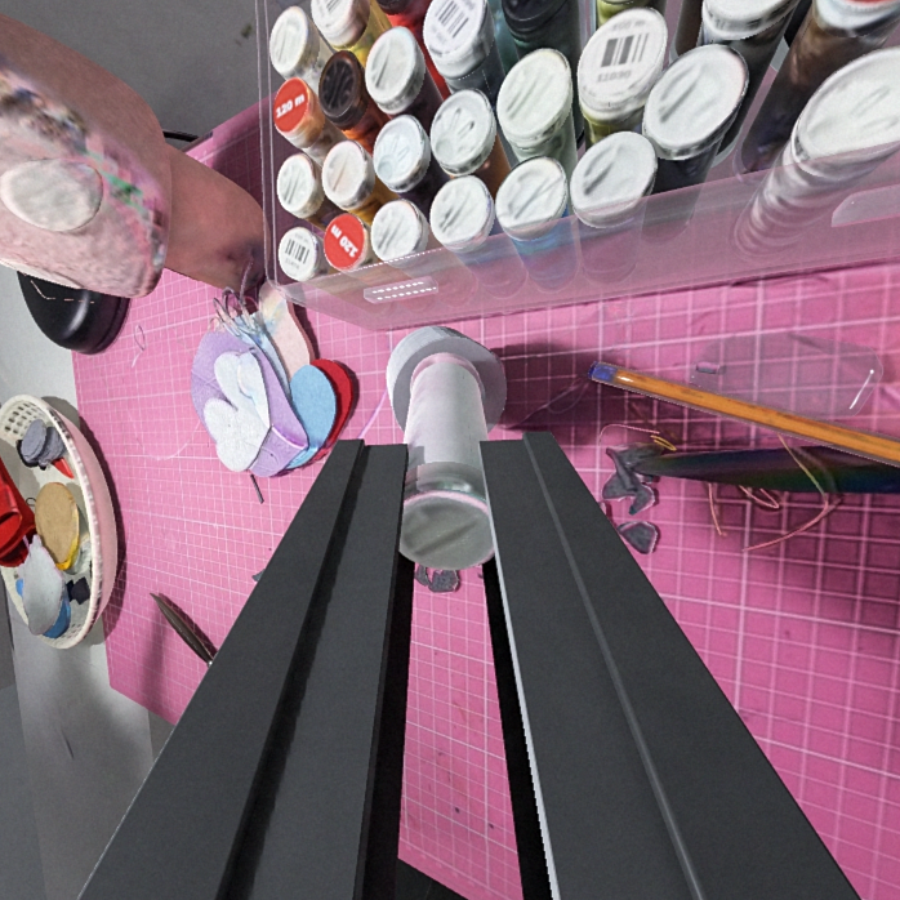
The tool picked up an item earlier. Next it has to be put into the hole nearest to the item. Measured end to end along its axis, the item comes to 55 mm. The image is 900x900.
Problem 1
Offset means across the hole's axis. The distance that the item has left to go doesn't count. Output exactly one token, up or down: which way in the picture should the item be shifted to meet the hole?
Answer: down
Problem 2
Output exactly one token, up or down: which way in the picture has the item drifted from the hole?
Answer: up
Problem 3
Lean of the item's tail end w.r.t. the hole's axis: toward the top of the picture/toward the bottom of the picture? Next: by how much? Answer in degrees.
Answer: 8° down
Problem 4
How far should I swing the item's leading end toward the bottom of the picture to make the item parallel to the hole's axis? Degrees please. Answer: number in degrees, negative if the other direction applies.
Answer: 8
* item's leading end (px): (445, 385)
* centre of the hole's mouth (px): (450, 399)
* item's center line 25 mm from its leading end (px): (445, 429)
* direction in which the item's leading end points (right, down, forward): [0.03, -0.57, 0.82]
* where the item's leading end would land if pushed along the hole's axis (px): (442, 381)
